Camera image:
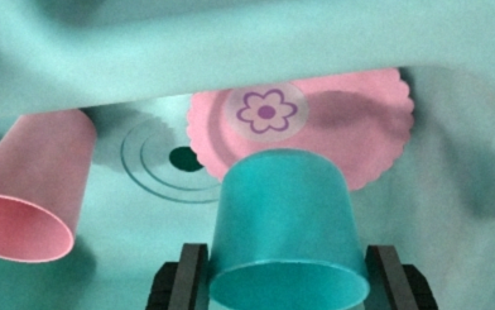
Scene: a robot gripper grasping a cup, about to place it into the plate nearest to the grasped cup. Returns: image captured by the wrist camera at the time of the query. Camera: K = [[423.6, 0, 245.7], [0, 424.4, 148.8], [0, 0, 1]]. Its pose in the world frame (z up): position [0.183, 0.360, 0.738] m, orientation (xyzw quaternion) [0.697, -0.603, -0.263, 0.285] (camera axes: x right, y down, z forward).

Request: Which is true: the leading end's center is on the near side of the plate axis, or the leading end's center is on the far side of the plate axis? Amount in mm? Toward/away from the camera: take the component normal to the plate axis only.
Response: near side, 4 mm
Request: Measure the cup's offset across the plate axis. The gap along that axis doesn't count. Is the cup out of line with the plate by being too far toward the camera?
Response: Yes
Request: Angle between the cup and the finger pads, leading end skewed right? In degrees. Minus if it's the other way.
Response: 0
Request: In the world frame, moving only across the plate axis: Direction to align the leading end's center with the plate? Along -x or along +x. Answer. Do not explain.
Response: -x
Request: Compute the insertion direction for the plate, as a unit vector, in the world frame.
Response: [0.00, 0.00, -1.00]
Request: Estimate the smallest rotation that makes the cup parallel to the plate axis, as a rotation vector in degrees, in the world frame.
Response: [-1, 6, 0]
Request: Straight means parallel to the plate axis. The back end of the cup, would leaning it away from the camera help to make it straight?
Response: No
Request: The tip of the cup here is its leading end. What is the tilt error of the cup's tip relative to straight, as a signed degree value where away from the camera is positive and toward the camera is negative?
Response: -6°
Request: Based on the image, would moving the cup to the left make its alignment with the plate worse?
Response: Yes
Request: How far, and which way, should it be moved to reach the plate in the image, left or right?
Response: 5 mm right
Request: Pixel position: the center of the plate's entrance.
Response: [293, 135]
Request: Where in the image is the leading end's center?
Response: [282, 177]
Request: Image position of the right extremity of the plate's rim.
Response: [390, 128]
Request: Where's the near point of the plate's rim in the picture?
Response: [289, 54]
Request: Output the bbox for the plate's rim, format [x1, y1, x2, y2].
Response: [199, 55, 390, 193]
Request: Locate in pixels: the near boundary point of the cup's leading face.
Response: [279, 144]
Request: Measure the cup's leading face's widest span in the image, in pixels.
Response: 109 px
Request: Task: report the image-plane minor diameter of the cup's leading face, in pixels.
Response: 61 px
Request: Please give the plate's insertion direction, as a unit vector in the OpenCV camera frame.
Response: [0.02, -0.71, 0.70]
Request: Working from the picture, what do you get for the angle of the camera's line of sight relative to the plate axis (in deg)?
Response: 44°
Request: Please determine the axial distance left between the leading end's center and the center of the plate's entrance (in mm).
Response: 26 mm
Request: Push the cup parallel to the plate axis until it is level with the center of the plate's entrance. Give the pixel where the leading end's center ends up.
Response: [280, 128]
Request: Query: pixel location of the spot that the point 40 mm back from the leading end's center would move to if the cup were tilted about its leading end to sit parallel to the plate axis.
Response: [287, 281]
